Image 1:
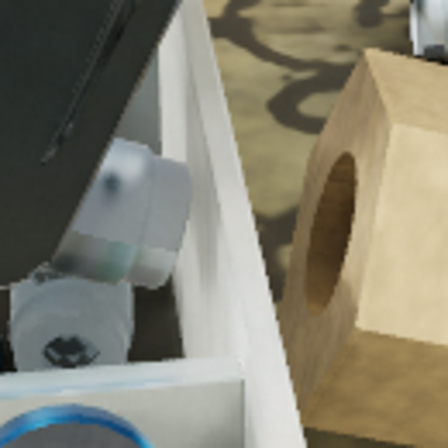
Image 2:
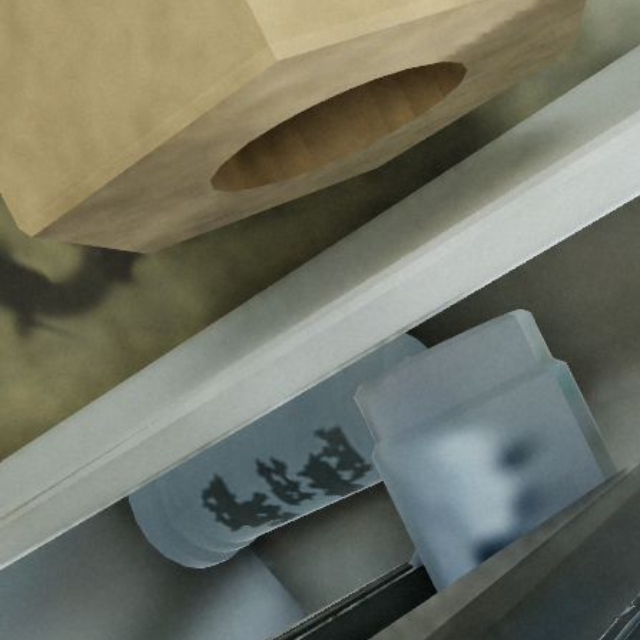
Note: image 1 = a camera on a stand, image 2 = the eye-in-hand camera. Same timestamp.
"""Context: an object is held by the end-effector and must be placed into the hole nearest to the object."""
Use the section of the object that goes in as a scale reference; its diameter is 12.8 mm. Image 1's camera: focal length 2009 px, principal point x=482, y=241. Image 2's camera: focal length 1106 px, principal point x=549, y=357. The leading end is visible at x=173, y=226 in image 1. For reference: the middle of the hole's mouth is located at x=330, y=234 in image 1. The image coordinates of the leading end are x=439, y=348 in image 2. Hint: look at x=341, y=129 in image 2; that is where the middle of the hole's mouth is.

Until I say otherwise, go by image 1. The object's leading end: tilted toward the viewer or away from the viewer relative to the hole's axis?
away

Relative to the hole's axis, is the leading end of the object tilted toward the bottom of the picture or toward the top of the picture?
down

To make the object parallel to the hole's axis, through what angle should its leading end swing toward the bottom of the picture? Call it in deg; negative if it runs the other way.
-2

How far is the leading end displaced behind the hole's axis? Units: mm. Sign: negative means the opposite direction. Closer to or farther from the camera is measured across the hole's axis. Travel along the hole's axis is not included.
4.4

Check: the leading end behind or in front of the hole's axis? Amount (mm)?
4.4 mm behind
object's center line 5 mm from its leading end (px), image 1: x=118, y=213
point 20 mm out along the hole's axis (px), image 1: x=107, y=188
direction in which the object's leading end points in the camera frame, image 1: [0.91, 0.23, 0.35]
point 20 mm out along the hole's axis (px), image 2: x=503, y=458
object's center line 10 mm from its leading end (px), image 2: x=513, y=500
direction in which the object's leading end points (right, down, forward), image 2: [-0.44, -0.90, 0.00]
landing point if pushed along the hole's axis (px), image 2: x=341, y=148
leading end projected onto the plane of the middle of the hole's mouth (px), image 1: x=314, y=255

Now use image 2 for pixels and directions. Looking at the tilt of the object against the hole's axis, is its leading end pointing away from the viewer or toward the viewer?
away

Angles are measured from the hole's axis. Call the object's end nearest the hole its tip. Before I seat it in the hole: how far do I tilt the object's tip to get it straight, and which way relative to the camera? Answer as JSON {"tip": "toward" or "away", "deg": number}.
{"tip": "toward", "deg": 3}
